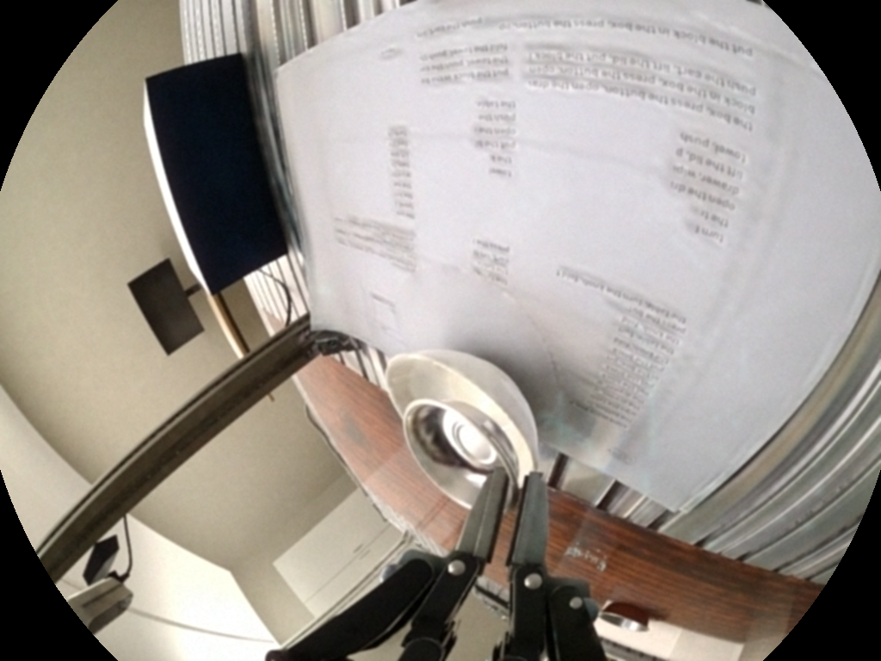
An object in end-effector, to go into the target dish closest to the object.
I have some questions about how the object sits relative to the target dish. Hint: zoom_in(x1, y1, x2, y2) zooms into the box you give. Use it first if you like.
zoom_in(330, 151, 840, 661)
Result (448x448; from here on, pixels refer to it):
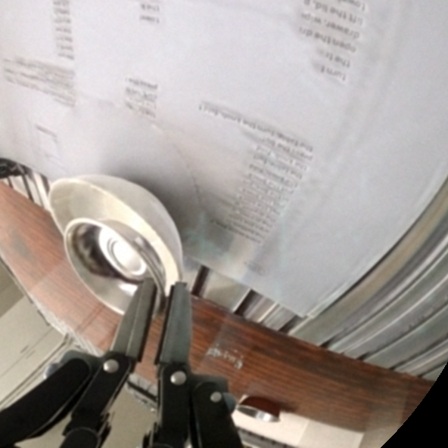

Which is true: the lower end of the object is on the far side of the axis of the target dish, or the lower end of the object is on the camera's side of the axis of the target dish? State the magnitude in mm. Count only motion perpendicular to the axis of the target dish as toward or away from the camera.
Camera's side, 22.9 mm

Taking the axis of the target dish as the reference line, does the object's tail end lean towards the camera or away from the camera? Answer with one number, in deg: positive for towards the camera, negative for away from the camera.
7

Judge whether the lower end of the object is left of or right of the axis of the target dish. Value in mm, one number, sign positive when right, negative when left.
13.2

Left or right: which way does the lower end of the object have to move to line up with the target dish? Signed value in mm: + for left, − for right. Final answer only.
13.2

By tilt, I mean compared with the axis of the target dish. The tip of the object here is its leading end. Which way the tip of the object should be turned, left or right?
It should be turned to the left.

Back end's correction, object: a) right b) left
a
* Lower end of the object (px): (128, 256)
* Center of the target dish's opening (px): (107, 244)
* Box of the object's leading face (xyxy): [95, 218, 166, 290]
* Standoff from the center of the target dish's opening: 7.7 mm
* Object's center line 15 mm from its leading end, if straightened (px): (110, 277)
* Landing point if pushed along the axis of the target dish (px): (136, 246)
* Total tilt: 10 deg
